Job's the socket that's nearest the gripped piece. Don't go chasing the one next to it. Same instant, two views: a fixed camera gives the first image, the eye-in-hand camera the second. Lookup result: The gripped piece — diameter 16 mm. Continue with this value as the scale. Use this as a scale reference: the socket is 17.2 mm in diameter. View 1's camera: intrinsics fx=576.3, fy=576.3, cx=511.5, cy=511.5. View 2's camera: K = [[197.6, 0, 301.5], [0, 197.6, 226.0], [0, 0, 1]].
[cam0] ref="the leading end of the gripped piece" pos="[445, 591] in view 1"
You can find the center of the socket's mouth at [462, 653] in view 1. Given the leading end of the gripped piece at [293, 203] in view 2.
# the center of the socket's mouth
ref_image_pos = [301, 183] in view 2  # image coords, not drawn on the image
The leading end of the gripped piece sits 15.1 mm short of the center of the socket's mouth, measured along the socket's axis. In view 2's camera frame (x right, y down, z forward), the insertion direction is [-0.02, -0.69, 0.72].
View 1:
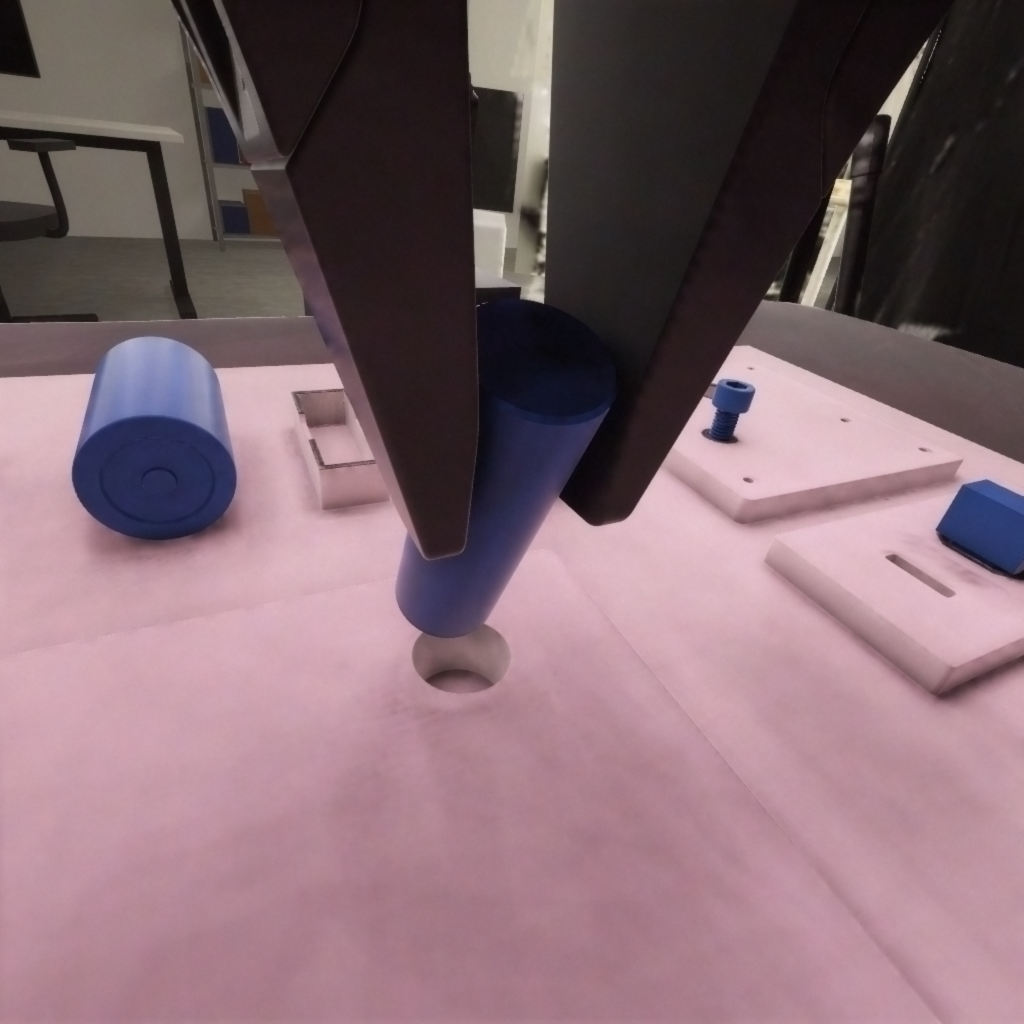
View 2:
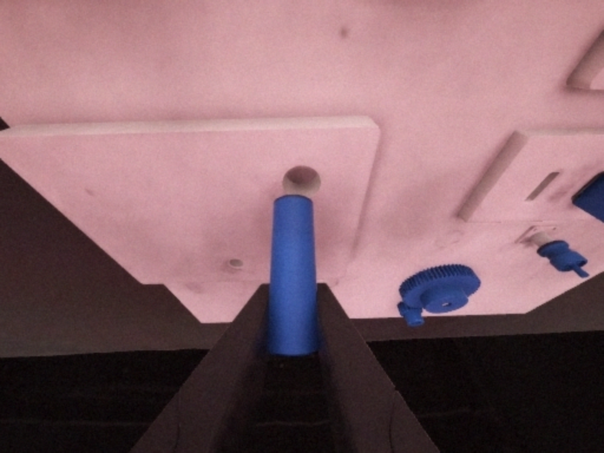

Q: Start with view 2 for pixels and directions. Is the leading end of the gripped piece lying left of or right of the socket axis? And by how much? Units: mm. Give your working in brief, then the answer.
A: Leading end at [293, 203], socket at [301, 183]
Gap along the axis ≈ 15.1 mm
Pushed straight in, it lands at [293, 183]
Its miss has a component of 8.0 px left
Scale that way ≈ 2.21 px/mm
Offset = 8.0 / 2.21 = 3.6 mm
Answer: 3.6 mm left
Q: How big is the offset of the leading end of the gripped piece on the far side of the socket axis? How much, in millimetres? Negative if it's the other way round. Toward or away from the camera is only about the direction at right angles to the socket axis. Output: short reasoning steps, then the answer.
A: View 2: leading end at [293, 203], socket at [301, 183]
View 1: leading end at [445, 591], socket at [462, 653]
Let g be the gap along the axis, d the offset away from view 2's camera, and s the offset to the right in view 2
s ≈ -3.6 mm
In view 2 it looks 7.7 mm out along the axis: 0.53 g + 0.85 d + 0.03 s = 7.7
In view 1 it looks 9.4 mm out along the axis: 0.69 g - 0.67 d + 0.28 s = 9.4
Solving: g = 15.0 mm, d = -0.1 mm
Answer: -0.1
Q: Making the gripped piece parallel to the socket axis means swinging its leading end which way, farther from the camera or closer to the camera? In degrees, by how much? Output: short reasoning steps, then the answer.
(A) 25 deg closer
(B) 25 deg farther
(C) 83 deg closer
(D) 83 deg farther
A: If it were straight, the gripped piece would be seen about 37° from end-on
It's seen about 62° from end-on
Its back end leans 62 - 37 = 25° farther from the camera, so its leading end points closer to the camera
Answer: B
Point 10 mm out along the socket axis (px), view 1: [465, 611]
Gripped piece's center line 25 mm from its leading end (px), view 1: [479, 506]
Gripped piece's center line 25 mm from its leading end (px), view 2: [293, 267]
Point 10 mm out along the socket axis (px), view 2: [302, 196]
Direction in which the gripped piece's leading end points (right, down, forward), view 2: [-0.02, -0.93, 0.36]
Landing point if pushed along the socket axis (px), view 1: [442, 657]
